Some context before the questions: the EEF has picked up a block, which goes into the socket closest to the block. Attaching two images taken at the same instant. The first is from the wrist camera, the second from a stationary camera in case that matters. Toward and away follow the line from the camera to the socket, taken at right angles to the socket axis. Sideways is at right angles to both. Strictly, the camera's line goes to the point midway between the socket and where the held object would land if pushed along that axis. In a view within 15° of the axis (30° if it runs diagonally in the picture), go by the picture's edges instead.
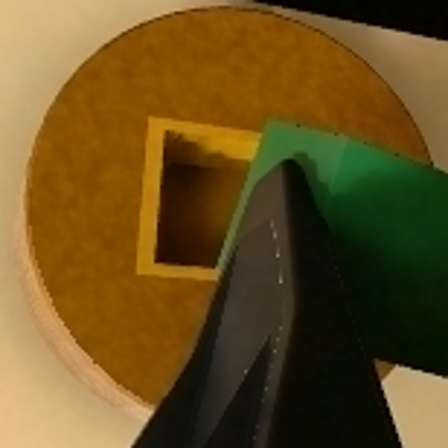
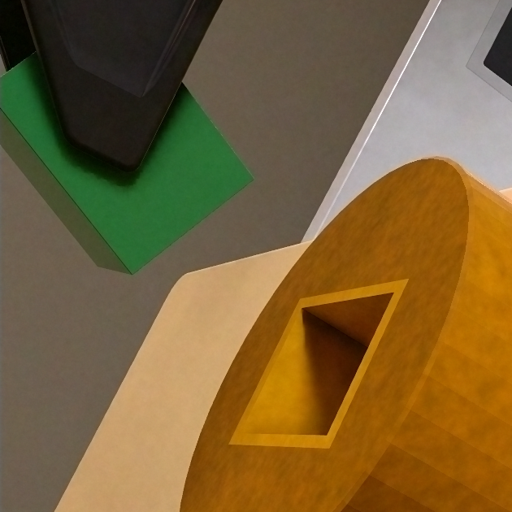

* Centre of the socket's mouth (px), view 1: (254, 205)
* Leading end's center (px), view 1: (343, 225)
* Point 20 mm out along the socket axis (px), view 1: (288, 182)
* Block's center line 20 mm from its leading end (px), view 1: (390, 249)
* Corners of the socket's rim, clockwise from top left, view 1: (164, 129), (343, 155), (341, 279), (154, 263)
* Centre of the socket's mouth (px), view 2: (313, 366)
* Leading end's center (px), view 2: (171, 225)
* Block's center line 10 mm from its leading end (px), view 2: (136, 180)
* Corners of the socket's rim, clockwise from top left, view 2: (301, 307), (394, 292), (326, 435), (240, 433)
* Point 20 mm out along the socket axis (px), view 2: (220, 312)
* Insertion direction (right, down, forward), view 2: [0.78, 0.49, 0.38]
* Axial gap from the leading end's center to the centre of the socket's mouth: 33.7 mm
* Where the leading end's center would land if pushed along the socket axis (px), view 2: (325, 317)
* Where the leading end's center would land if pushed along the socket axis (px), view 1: (277, 258)

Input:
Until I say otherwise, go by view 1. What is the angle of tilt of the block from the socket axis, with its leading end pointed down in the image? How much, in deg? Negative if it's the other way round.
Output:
-17

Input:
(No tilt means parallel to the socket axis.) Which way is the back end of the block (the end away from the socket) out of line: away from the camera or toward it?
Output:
Toward it

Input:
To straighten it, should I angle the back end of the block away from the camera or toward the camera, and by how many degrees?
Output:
Away from the camera, 14 degrees

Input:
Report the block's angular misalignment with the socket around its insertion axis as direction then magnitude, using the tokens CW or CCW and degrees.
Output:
CW 11

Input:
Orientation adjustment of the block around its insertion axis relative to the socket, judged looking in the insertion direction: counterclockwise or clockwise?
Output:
counterclockwise

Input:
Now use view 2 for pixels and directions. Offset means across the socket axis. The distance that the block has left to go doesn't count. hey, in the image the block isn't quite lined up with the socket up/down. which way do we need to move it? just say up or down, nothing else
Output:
down

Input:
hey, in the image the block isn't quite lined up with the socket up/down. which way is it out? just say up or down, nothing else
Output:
up
